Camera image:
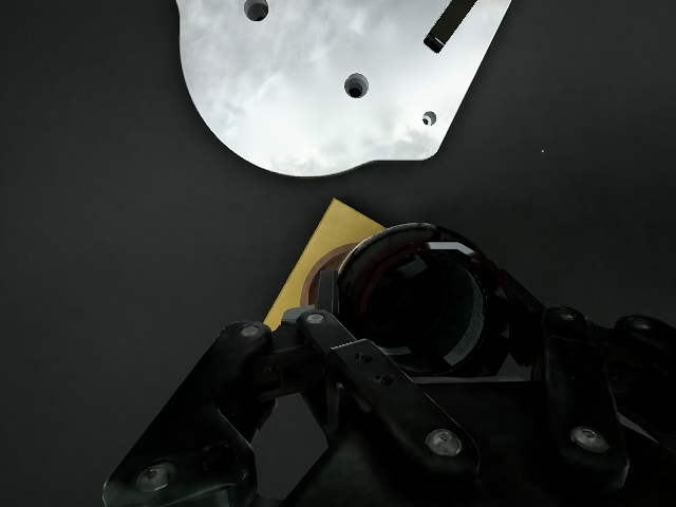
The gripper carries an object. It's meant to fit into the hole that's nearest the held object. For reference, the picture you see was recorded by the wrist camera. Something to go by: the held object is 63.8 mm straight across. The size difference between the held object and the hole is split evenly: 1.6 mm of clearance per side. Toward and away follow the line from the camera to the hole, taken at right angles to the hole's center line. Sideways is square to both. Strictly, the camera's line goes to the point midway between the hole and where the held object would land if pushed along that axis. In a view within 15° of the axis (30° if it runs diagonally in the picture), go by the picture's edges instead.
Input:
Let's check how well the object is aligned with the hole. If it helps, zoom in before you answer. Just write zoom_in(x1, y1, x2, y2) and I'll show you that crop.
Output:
zoom_in(240, 160, 570, 490)
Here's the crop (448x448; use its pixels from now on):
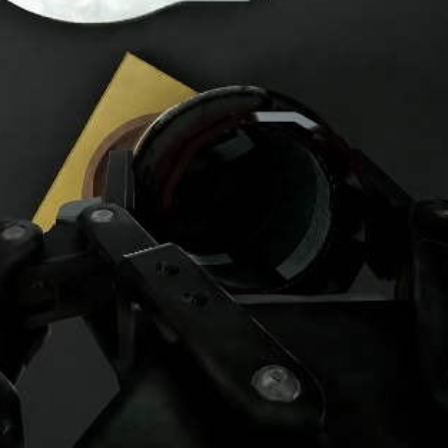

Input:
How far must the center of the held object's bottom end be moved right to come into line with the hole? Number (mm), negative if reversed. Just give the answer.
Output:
-16.8

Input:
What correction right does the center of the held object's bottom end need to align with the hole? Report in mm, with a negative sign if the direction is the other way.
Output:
-16.8

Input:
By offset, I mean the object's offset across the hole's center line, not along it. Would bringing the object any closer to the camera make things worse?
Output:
Yes

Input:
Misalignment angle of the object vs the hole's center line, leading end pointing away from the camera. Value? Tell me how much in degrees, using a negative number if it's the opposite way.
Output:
+8

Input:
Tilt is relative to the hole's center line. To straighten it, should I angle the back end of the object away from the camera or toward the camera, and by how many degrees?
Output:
Away from the camera, 8 degrees
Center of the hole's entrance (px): [166, 196]
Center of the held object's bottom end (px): [199, 176]
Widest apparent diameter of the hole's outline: 151 px
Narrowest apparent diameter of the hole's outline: 146 px
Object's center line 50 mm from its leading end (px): [220, 188]
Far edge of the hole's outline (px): [196, 261]
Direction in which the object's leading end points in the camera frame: [-0.01, 0.01, 1.00]
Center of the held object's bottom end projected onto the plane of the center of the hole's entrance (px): [198, 173]
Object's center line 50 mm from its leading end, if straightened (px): [220, 209]
